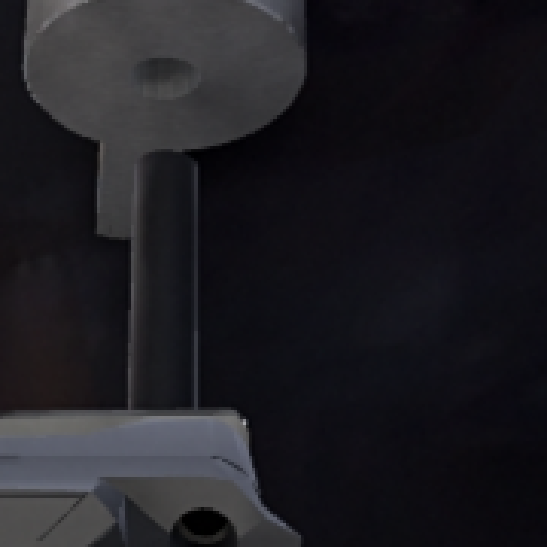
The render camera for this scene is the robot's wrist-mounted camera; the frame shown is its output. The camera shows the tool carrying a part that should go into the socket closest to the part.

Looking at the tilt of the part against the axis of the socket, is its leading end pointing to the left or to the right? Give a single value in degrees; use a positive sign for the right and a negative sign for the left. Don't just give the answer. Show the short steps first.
Leading end at x=165, y=167
50 mm back along its center line: x=161, y=404
If it were straight, that would be at x=161, y=410
The difference has a component of 0.1 px to the right
At about 5.55 px/mm, that's 0.1 / 5.55 = 0.0 mm
Its tail end leans asin(0.0 / 50) = 0° that way
Answer: 0
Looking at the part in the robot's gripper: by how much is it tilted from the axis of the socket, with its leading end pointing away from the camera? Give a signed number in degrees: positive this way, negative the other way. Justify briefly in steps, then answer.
Leading end at x=165, y=167
50 mm back along its center line: x=161, y=404
If it were straight, that would be at x=161, y=410
The difference has a component of 5.7 px nearer to the camera
At about 1.64 px/mm, that's 5.7 / 1.64 = 3.5 mm
Its tail end leans asin(3.5 / 50) = 4° that way, so its leading end points further from the camera
Answer: 4
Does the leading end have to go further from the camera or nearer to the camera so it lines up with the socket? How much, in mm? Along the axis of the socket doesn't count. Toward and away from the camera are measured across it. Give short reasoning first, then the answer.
Leading end at x=165, y=167, socket at x=163, y=78
Gap along the axis ≈ 20.4 mm
Pushed straight in, it lands at x=167, y=78
Its miss has a component of 0.0 px nearer to the camera
Scale that way ≈ 2.91 px/mm
Offset = 0.0 / 2.91 = 0.0 mm
Answer: 0.0 mm
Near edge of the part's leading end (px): x=165, y=149
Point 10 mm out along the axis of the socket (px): x=162, y=121
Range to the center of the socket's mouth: 22.4 cm
